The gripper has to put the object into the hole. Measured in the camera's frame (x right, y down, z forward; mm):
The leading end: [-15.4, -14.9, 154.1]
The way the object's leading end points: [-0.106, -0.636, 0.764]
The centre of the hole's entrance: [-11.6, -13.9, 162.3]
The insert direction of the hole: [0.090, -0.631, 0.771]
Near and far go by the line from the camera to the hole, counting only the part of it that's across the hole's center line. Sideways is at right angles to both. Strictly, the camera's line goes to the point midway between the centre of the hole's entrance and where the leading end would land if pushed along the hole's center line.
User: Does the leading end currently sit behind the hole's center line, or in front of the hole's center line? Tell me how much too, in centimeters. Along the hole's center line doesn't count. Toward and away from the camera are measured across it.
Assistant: in front, 0.48 cm
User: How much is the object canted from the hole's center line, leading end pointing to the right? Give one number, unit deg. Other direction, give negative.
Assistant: -11
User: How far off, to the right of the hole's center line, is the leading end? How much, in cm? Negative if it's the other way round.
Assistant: -0.47
